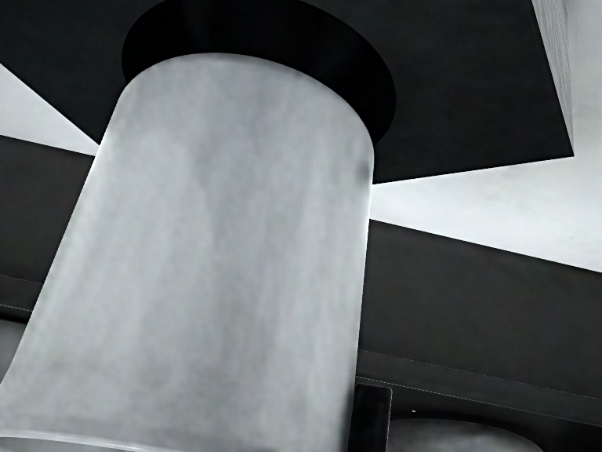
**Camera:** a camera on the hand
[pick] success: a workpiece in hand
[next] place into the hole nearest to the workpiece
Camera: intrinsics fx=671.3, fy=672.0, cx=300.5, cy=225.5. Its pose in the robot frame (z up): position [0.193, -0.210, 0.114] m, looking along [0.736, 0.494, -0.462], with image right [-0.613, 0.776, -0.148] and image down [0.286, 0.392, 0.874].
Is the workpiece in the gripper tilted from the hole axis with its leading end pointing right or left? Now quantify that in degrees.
0.4 degrees right

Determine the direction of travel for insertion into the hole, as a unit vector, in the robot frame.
[0.00, 0.00, -1.00]

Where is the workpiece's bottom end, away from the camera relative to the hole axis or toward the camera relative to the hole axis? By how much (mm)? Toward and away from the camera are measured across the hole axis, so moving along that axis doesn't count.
3.0 mm away

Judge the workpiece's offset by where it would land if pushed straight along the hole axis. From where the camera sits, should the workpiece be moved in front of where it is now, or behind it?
in front

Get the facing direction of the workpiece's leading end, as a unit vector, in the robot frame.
[-0.02, 0.00, -1.00]

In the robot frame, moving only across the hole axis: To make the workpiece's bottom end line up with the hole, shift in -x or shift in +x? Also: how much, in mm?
2.9 mm -x

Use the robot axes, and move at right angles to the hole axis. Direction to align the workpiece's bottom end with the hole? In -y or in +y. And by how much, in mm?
1.1 mm -y

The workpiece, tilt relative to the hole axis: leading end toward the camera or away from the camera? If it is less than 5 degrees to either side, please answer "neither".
neither

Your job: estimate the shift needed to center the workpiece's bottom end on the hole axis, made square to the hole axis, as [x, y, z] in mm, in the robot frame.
[-2.9, -1.1, 0.0]

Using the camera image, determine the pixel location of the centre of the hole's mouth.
(258, 95)

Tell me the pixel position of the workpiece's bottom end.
(248, 131)

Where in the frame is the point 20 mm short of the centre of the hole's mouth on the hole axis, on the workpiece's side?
(243, 161)

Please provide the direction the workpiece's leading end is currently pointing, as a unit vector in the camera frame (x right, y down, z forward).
[0.16, -0.88, 0.45]

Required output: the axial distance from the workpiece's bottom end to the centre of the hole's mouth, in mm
9.1

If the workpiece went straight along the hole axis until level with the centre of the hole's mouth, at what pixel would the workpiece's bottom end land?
(255, 102)

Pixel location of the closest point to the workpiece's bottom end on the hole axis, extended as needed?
(251, 124)

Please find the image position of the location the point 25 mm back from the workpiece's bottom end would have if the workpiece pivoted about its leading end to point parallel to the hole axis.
(229, 218)

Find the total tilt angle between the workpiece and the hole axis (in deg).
1.0

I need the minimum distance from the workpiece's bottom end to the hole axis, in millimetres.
3.1
